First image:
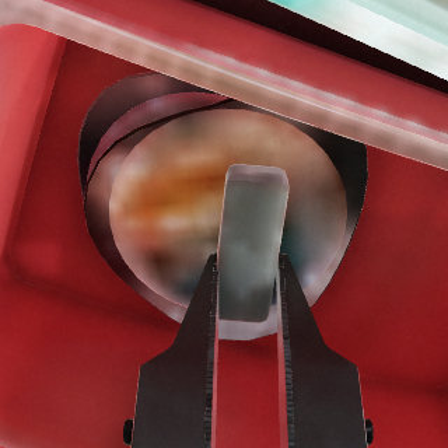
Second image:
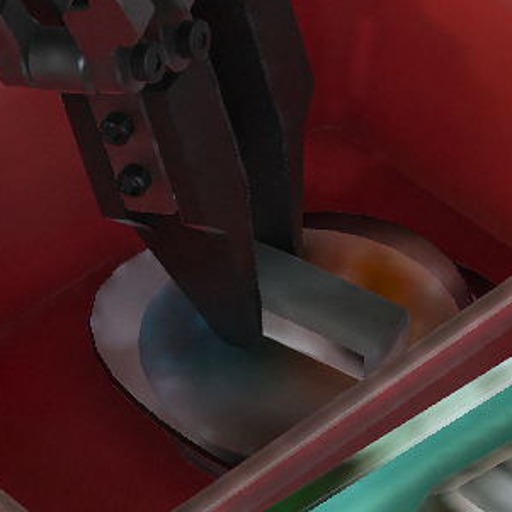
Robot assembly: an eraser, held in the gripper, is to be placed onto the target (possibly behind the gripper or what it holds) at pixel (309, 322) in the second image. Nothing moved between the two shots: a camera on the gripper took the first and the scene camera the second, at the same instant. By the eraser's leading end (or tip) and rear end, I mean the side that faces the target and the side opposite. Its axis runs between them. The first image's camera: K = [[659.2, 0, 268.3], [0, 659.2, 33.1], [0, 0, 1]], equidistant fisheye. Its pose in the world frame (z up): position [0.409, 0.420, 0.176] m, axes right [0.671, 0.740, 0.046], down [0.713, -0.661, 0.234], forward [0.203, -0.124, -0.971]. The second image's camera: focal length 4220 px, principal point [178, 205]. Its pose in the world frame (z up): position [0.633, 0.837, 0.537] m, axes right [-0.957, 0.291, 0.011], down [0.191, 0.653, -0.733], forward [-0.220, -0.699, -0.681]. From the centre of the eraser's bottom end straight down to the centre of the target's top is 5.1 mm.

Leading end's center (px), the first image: [247, 236]
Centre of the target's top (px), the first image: [220, 226]
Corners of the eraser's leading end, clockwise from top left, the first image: [228, 159], [286, 165], [265, 303], [212, 299]
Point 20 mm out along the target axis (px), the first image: [218, 277]
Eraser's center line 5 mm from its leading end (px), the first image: [248, 248]
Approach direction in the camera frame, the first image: [-0.05, -0.23, 0.97]
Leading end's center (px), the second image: [298, 324]
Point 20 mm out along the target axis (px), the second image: [313, 235]
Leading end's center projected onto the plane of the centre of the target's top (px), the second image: [297, 346]
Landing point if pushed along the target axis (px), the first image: [247, 224]
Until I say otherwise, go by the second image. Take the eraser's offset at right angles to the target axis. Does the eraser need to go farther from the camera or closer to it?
Farther from the camera, by 5.7 mm.
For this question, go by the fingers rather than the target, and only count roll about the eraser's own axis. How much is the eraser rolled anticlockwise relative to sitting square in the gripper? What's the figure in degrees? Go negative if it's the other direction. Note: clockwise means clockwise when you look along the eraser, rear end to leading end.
-5.6
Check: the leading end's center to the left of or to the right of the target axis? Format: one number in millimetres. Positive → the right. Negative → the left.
-1.9
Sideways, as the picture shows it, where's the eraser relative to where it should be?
Too far left
